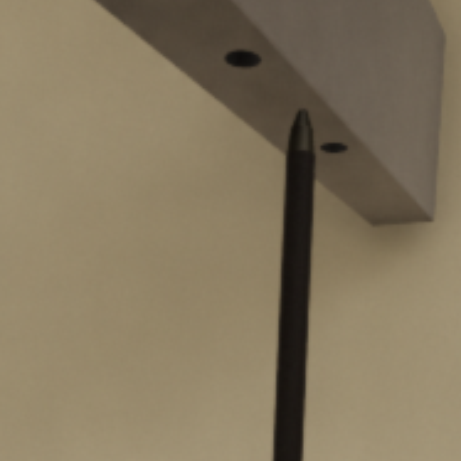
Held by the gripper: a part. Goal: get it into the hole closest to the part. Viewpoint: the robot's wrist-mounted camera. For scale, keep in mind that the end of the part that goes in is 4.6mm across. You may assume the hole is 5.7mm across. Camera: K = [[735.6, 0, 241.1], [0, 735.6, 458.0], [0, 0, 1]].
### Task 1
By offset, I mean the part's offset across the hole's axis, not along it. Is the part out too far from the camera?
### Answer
No
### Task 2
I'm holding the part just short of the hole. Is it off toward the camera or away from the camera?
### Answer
It's off toward the camera.
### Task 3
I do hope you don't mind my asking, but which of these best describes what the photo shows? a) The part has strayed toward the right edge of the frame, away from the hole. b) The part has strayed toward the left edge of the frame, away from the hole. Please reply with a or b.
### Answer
a
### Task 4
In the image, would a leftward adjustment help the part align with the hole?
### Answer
Yes
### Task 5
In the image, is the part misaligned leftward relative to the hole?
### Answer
No
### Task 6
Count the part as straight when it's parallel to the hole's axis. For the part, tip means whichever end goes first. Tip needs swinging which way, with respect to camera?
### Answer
Toward the camera.
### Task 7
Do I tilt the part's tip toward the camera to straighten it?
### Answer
Yes.
